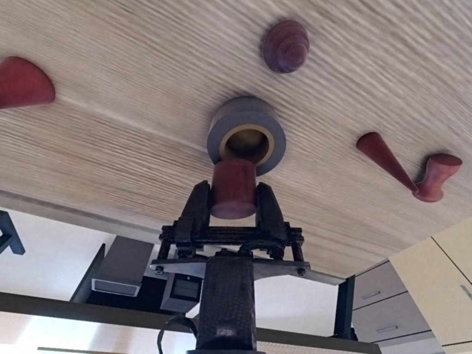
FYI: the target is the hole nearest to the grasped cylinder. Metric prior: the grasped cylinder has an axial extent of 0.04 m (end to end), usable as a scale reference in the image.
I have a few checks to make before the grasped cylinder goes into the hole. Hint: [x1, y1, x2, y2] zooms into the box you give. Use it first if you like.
[200, 100, 320, 220]
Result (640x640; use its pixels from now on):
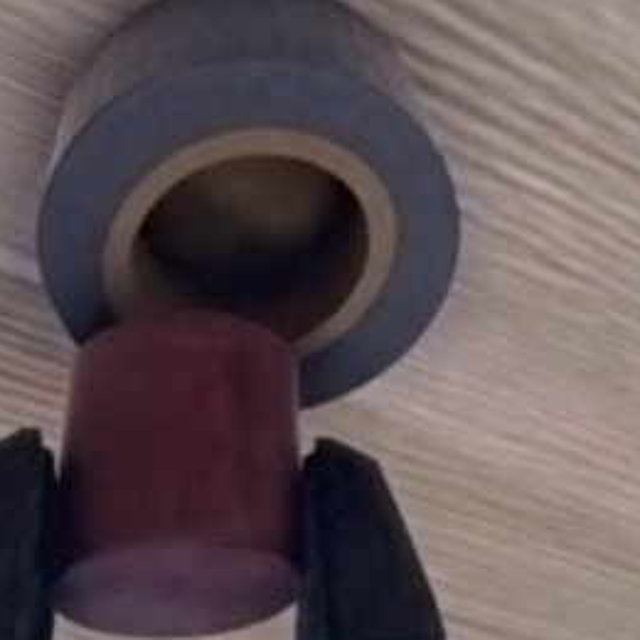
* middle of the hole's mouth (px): (247, 262)
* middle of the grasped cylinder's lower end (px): (180, 376)
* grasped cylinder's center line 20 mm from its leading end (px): (178, 479)
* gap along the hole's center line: 8.2 mm
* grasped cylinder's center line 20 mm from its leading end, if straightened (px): (178, 456)

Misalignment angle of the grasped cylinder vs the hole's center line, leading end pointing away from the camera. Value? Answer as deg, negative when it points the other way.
-17

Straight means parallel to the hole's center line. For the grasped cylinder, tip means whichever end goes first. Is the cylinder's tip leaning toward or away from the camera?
It's leaning toward the camera.

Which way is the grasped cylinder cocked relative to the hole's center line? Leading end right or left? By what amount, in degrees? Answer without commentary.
1 degree right

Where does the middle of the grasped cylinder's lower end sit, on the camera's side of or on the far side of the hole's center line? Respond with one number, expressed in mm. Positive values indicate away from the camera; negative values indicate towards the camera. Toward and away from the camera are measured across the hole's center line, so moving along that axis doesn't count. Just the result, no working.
17.8

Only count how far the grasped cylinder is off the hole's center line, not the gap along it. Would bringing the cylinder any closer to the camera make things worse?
No
